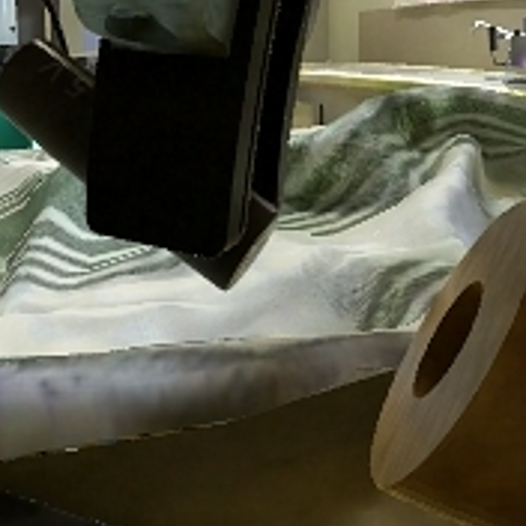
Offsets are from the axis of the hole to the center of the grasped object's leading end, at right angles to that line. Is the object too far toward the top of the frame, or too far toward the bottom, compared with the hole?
Too far toward the bottom
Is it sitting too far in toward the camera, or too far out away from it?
Too far out away from it
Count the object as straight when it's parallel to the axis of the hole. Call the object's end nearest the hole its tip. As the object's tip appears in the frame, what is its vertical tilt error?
Tip tilted down
